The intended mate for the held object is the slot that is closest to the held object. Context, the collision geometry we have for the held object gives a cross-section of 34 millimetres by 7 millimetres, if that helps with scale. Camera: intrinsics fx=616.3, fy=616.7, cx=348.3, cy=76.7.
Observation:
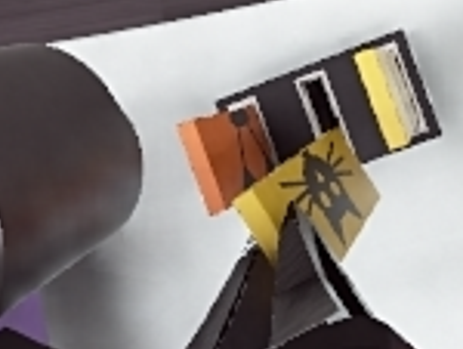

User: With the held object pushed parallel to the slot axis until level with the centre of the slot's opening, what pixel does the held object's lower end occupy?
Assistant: [359, 157]

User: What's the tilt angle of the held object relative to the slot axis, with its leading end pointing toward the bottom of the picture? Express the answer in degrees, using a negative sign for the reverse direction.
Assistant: -4

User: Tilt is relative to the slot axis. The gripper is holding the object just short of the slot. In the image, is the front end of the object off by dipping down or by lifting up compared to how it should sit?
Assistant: up

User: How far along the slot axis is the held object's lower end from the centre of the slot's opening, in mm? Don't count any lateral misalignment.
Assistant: Unclear when looking along the axis: roughly 0 to 28 mm. A side view would settle it.

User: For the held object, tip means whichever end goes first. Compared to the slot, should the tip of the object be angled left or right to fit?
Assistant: Left.

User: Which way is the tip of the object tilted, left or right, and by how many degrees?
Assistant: Right, 5 degrees

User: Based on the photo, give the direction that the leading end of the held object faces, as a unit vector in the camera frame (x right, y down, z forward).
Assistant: [0.23, -0.10, 0.97]

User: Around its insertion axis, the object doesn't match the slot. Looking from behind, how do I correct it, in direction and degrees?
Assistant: Clockwise by 11°

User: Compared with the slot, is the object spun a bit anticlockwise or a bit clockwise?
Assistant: anticlockwise

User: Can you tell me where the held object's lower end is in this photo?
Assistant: [352, 165]

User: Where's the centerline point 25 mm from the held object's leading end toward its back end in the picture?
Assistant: [337, 182]

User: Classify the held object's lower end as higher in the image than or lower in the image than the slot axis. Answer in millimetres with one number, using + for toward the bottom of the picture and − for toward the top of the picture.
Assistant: +17

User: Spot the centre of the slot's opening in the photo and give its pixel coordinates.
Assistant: [325, 118]

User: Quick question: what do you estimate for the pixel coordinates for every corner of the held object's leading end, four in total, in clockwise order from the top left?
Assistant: [323, 134], [337, 126], [382, 197], [367, 205]
